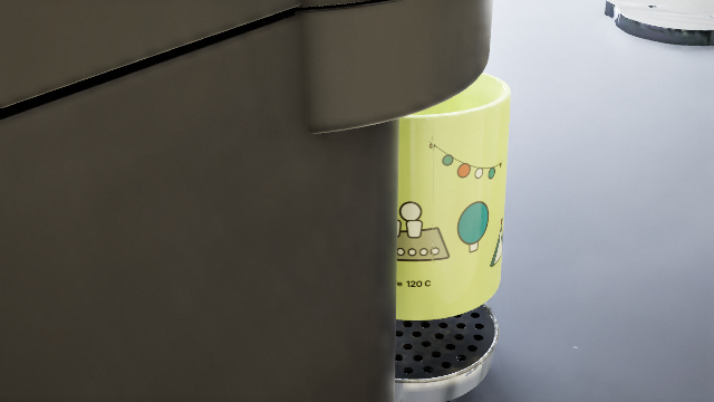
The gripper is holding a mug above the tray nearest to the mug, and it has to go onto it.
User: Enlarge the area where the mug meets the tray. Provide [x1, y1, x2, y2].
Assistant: [260, 32, 630, 402]
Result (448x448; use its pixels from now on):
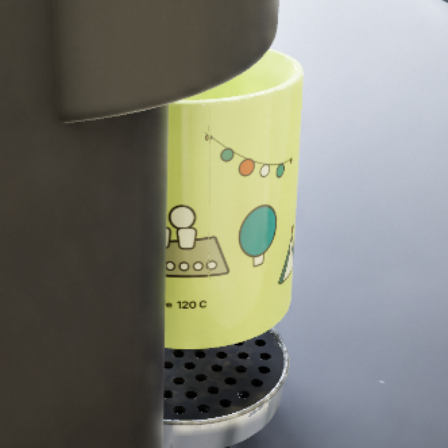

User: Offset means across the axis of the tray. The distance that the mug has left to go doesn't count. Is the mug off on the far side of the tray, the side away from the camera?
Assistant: Yes

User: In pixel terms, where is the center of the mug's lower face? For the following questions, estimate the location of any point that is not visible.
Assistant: [187, 296]

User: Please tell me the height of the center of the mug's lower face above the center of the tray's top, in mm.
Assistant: 23.4

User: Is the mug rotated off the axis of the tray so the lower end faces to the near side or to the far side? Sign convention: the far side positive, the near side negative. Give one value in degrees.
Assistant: -5

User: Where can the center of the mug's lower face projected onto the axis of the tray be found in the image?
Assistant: [175, 309]

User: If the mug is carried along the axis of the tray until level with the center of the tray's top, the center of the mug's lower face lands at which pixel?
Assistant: [185, 343]

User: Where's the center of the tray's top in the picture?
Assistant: [174, 356]

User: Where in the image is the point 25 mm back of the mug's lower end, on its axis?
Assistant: [186, 240]

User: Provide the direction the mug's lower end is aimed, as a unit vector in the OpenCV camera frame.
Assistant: [0.03, 0.92, 0.40]
